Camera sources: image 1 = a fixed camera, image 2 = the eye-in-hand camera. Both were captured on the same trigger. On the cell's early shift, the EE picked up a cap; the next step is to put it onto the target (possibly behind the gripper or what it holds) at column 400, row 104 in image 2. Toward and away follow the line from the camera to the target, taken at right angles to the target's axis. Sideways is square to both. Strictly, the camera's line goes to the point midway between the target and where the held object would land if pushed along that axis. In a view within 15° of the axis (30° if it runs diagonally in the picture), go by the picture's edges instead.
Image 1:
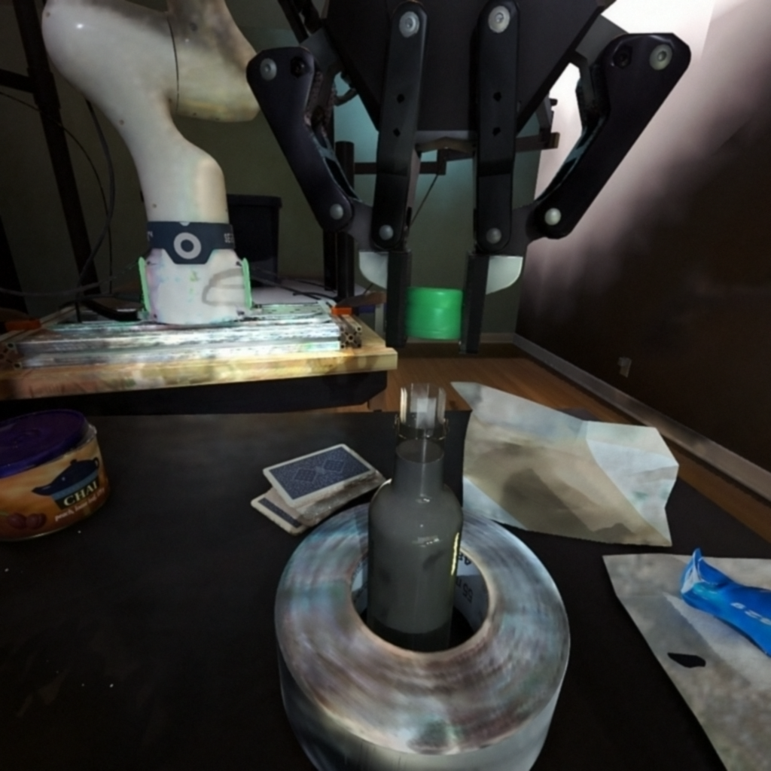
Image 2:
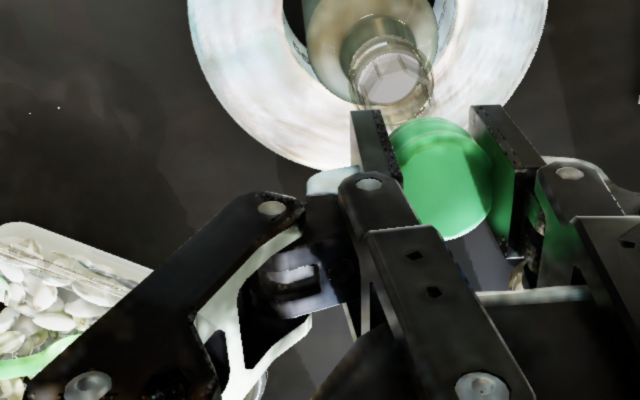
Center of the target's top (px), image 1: [423, 390]
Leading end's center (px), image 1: [432, 335]
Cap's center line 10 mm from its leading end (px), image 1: [434, 310]
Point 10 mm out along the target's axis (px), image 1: [424, 369]
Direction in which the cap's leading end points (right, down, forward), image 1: [-0.05, 0.97, 0.25]
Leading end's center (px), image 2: [426, 165]
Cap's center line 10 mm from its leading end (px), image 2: [434, 179]
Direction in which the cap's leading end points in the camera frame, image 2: [-0.05, -0.36, 0.93]
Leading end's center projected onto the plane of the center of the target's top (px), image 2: [408, 125]
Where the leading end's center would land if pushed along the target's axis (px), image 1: [427, 396]
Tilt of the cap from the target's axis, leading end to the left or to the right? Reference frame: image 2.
Left
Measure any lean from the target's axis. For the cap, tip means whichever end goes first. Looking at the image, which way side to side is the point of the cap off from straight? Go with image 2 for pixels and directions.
Left
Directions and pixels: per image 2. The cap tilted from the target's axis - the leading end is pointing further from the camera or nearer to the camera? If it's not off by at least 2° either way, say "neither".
Further
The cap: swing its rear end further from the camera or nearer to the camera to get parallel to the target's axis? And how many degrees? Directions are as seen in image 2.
6° further
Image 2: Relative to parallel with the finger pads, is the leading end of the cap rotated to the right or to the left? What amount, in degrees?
0°
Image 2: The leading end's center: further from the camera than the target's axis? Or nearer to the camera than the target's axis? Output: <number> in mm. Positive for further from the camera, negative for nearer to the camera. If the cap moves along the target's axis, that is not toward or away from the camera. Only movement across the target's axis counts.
6.6
